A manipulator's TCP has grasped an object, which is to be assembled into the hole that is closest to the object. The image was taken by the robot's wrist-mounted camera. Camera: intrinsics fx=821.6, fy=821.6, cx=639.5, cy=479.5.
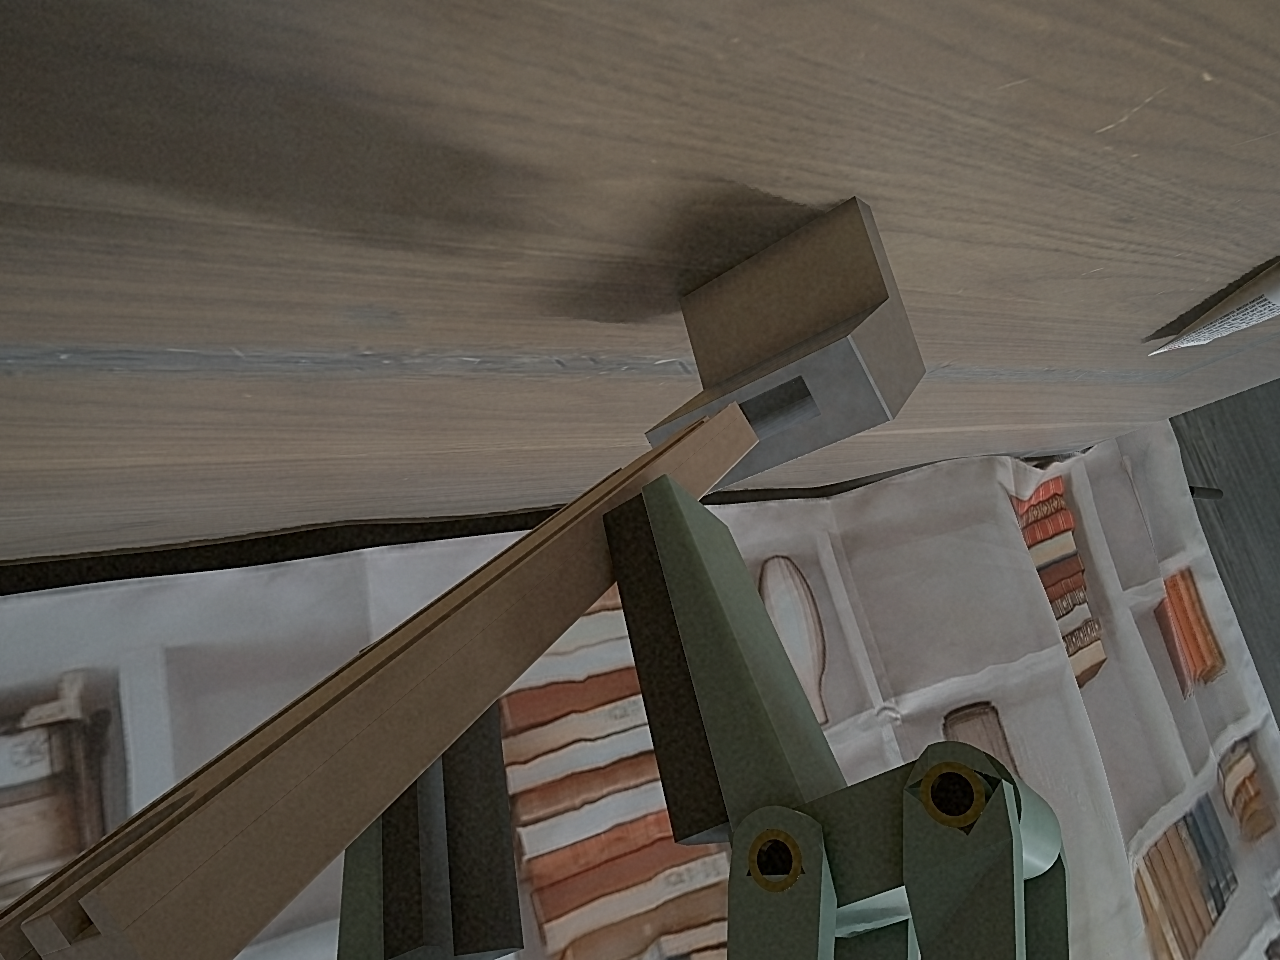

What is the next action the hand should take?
Swing the object's tail end 4 degrees left and 5 degrees toward the bottom of the picture, pivoting on its leading end. Twist it 4 degrees clockwise, as seen from its tail end. Move the object 4.3 mm right and 1.9 mm toward the bottom of the picture. Then push it straight in.
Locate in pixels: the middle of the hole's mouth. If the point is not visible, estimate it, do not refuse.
x=749, y=422
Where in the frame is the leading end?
x=705, y=438
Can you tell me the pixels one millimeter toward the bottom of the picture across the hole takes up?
3.4
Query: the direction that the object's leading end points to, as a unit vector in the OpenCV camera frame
[0.41, -0.32, 0.86]
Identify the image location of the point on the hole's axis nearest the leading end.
x=721, y=448
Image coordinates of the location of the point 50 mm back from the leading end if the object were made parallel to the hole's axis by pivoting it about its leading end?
x=609, y=520
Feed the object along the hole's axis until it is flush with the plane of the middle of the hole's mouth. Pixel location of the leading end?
x=734, y=413
